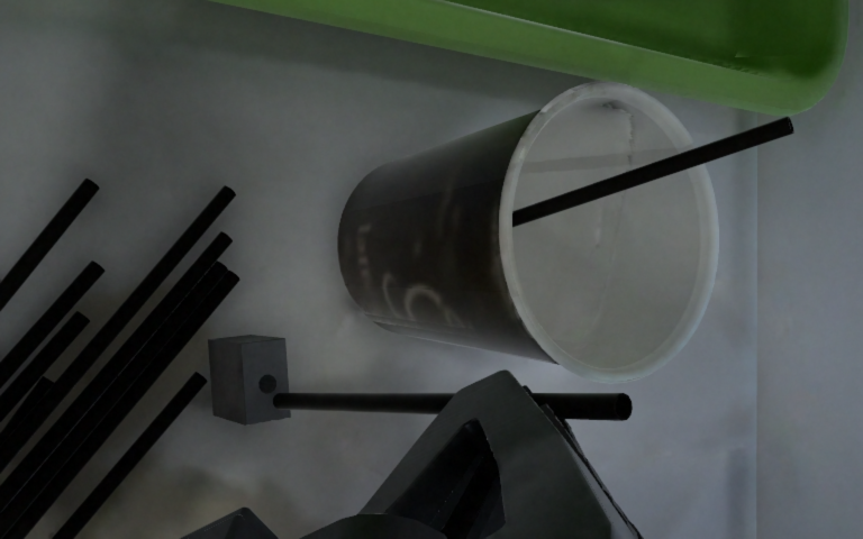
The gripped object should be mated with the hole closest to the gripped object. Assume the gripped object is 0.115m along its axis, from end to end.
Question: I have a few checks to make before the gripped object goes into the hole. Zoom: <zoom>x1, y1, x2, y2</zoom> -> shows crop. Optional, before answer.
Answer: <zoom>230, 340, 350, 460</zoom>
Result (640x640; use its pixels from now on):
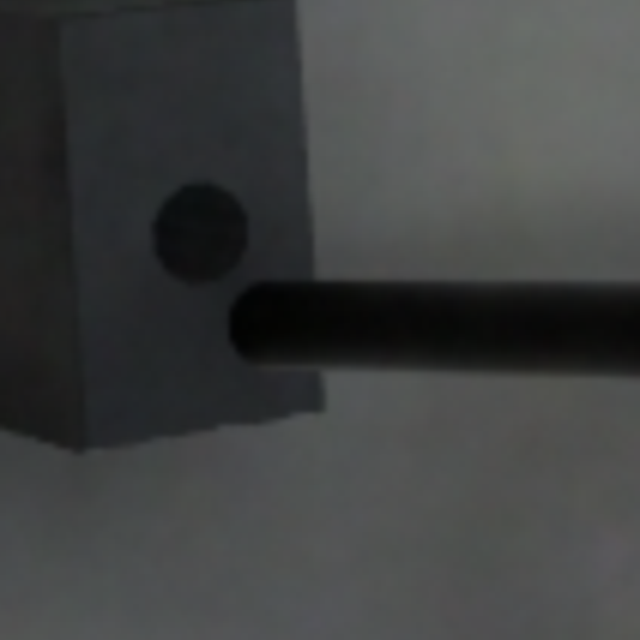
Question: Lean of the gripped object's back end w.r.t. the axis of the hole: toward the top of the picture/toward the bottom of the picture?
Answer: up
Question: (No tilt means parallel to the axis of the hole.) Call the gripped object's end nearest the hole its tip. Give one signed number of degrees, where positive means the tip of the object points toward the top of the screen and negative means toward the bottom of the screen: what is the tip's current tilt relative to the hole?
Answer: -5.5
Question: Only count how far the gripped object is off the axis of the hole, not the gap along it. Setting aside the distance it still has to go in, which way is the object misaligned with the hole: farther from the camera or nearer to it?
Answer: Farther
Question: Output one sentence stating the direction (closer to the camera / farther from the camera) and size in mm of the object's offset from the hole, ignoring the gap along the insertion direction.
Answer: The object is 4 mm farther from the camera.
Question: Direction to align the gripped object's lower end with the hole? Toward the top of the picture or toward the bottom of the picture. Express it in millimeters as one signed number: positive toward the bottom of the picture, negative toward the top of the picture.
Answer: -4
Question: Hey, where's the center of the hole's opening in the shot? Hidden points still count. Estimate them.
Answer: (200, 233)
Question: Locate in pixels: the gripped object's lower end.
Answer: (268, 324)
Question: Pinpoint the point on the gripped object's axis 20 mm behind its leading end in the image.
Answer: (476, 327)
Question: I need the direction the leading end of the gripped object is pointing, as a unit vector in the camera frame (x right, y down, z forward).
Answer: [-0.59, 0.11, 0.80]
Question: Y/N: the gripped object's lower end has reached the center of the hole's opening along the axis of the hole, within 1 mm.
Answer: yes
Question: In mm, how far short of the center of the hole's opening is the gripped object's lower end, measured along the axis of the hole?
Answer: 0 mm
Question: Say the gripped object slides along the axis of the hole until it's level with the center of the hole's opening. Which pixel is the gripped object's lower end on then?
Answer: (265, 323)
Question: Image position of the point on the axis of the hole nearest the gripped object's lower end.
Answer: (203, 233)
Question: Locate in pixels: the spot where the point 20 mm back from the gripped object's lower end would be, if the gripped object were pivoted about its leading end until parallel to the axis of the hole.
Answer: (460, 369)
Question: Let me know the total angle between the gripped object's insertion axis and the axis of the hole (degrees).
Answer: 5.6
